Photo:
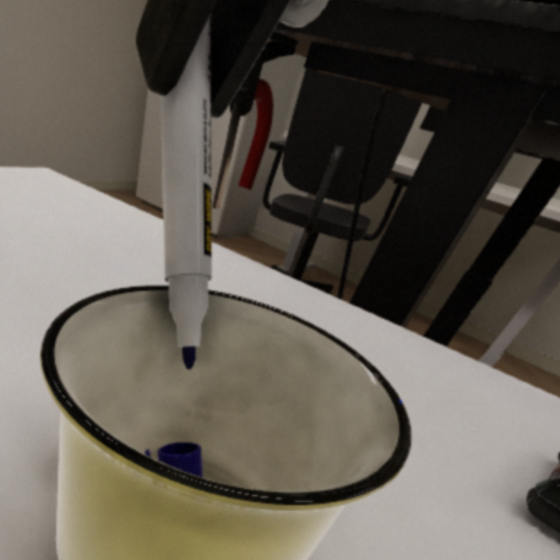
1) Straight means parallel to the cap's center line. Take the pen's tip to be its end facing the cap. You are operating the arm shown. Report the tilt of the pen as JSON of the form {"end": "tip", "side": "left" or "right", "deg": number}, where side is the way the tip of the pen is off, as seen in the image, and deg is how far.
{"end": "tip", "side": "left", "deg": 4}
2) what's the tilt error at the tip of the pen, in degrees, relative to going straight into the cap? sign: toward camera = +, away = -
+8°
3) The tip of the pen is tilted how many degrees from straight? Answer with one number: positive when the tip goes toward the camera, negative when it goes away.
+8°
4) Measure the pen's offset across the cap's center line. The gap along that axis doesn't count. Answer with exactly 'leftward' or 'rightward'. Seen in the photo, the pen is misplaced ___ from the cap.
rightward
